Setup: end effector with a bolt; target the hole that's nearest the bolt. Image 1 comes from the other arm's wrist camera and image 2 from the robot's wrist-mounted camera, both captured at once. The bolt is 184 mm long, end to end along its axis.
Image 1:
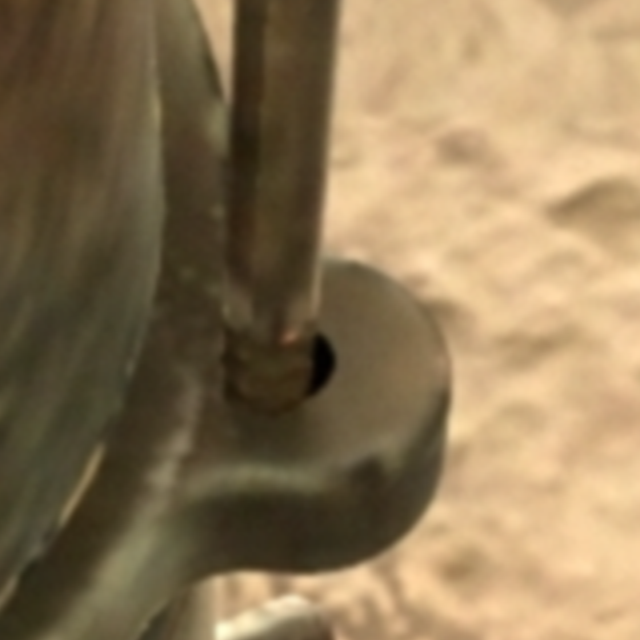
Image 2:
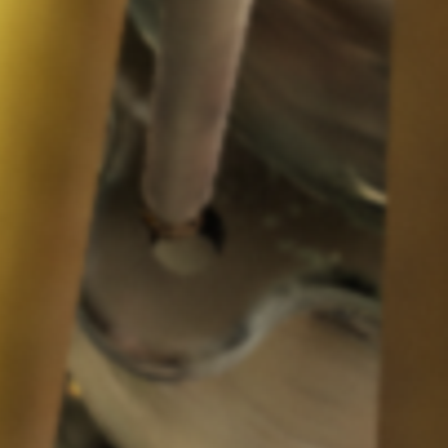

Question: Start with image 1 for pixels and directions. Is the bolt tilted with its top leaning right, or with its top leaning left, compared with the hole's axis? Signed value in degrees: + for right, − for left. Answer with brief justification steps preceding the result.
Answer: Leading end at (264,386)
30 mm back along its center line: (287,12)
If it were straight, that would be at (266,24)
The difference has a component of 21.2 px right
At about 20.4 px/mm, that's 21.2 / 20.4 = 1.0 mm
Its top leans asin(1.0 / 30) = 2° that way, so its leading end points left
Answer: 2
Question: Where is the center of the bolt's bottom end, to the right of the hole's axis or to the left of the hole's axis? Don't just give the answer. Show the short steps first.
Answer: Leading end at (264,386), hole at (285,362)
Gap along the axis ≈ 0.4 mm
Pushed straight in, it lands at (264,391)
Its miss has a component of 20.9 px left
Scale that way ≈ 16.97 px/mm
Offset = 20.9 / 16.97 = 1.2 mm
Answer: left
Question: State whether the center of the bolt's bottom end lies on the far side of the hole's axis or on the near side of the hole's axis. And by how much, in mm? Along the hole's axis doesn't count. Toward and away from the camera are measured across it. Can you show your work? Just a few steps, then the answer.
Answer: Image 1: leading end at (264,386), hole at (285,362)
Image 2: leading end at (173,208), hole at (187,236)
Let g be the gap along the axis, d the offset away from image 1's camera, and s the offset to the right in image 1
s ≈ -1.2 mm
In image 1 it looks -1.4 mm out along the axis: 0.59 g + 0.81 d + 0.01 s = -1.4
In image 2 it looks -1.5 mm across the axis (right is positive): 0.93 d - 0.37 s = -1.5
Solving: g = 0.5 mm, d = -2.1 mm
Answer: near side, 2.1 mm
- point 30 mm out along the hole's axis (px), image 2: (201,131)
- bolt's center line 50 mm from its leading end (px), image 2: (200,44)
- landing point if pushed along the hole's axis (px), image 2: (172,210)
